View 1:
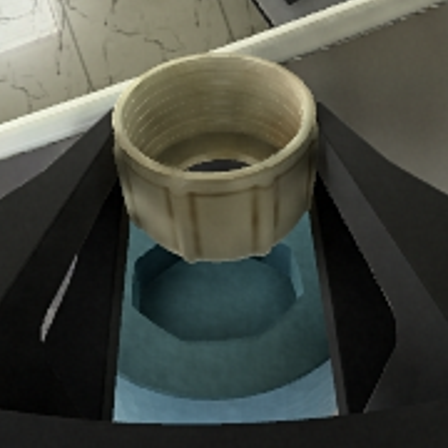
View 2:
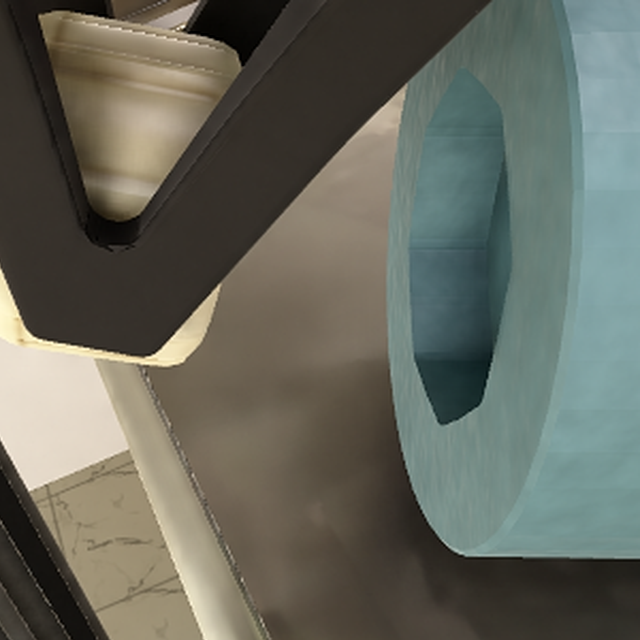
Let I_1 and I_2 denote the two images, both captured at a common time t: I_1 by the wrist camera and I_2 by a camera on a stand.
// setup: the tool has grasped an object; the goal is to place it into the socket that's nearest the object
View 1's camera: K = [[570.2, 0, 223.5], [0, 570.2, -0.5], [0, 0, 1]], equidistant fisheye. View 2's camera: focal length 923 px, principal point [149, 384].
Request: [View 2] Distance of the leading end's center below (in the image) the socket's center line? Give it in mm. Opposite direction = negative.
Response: -4.8
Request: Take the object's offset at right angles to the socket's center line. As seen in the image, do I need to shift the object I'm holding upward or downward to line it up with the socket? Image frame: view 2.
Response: downward
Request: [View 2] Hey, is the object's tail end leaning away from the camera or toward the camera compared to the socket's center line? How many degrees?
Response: 5 deg toward
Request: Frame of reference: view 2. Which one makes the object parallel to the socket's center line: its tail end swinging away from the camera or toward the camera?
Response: Away
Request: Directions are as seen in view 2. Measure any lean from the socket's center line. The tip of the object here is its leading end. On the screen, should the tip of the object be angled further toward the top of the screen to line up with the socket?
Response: Yes
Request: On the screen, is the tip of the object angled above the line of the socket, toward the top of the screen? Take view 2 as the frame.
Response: No
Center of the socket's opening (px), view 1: [215, 277]
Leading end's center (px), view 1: [220, 197]
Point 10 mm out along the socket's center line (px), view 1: [213, 248]
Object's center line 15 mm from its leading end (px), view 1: [216, 146]
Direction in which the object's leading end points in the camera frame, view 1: [0.05, 0.88, 0.47]
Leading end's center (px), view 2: [218, 213]
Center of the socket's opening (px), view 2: [450, 252]
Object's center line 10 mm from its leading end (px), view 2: [137, 200]
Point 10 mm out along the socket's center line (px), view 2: [367, 252]
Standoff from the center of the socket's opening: 28.3 mm
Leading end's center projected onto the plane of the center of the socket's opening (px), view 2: [451, 212]
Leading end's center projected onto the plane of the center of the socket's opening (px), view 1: [226, 288]
